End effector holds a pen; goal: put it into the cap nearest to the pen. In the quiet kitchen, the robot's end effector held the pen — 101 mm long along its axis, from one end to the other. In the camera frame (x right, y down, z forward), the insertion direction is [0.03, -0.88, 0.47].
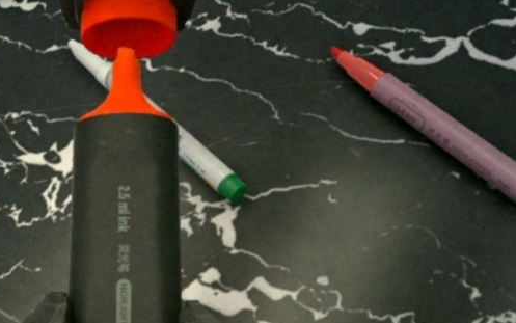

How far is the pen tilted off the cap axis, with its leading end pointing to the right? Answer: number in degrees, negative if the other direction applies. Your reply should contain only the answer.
-1
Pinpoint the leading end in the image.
(126, 47)
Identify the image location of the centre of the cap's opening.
(128, 39)
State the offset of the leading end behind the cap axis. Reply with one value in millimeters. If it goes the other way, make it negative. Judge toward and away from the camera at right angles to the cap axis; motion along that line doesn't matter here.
+0.1
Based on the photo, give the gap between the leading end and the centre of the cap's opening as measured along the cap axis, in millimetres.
2.8 mm
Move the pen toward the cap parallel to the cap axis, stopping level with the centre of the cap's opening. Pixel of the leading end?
(126, 39)
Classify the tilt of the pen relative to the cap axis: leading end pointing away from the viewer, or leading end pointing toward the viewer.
toward
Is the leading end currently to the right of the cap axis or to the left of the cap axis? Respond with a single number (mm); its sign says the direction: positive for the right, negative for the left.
-0.6
